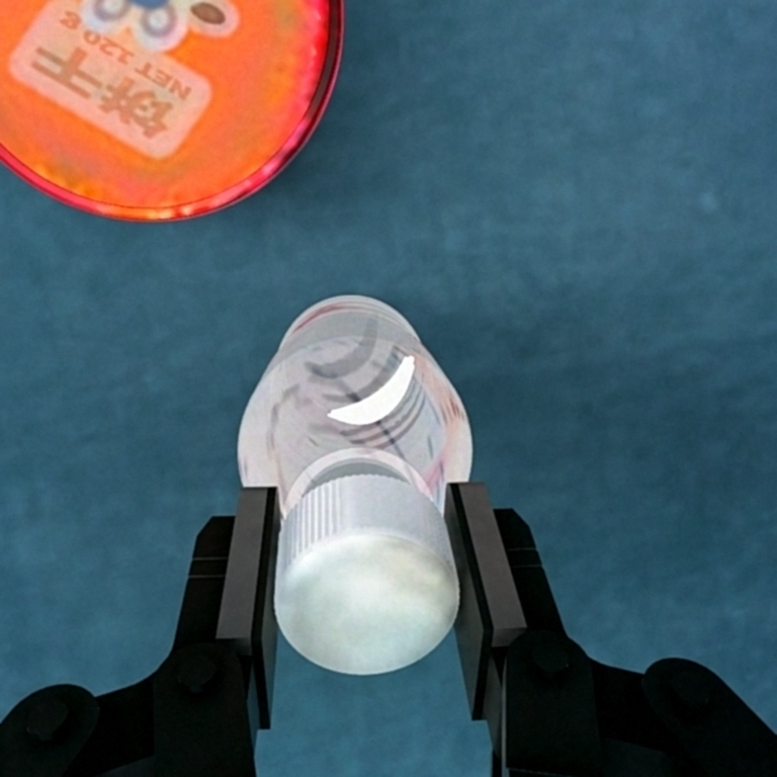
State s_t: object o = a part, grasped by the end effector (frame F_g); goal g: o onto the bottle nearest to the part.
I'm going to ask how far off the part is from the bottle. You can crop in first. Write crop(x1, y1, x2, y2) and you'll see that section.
crop(190, 400, 530, 740)
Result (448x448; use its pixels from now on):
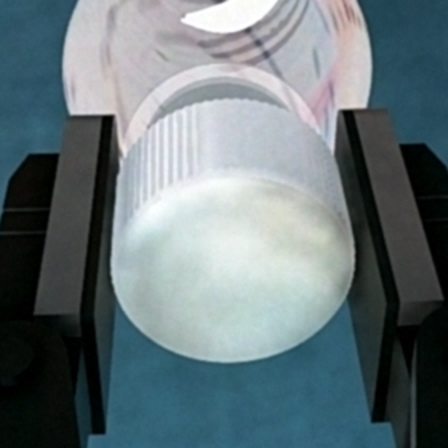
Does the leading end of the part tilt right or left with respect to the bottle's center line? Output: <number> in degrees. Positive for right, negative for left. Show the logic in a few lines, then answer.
Leading end at (228, 192)
10 mm back along its center line: (231, 237)
If it were straight, that would be at (230, 221)
The difference has a component of 0.5 px right
At about 7.3 px/mm, that's 0.5 / 7.3 = 0.1 mm
Its back end leans asin(0.1 / 10) = 1° that way, so its leading end points left
Answer: -1
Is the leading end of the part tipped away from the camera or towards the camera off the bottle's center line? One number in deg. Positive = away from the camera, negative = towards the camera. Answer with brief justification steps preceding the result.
Leading end at (228, 192)
10 mm back along its center line: (231, 237)
If it were straight, that would be at (230, 221)
The difference has a component of 16.3 px away from the camera
At about 6.79 px/mm, that's 16.3 / 6.79 = 2.4 mm
Its back end leans asin(2.4 / 10) = 14° that way, so its leading end points towards the camera
Answer: -14
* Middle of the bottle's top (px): (223, 161)
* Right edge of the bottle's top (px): (324, 155)
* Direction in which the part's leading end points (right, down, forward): [-0.07, -0.43, 0.90]
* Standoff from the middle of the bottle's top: 12.6 mm
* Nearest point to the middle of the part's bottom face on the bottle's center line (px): (225, 193)
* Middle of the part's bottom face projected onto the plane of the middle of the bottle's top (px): (226, 160)
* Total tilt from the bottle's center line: 14°
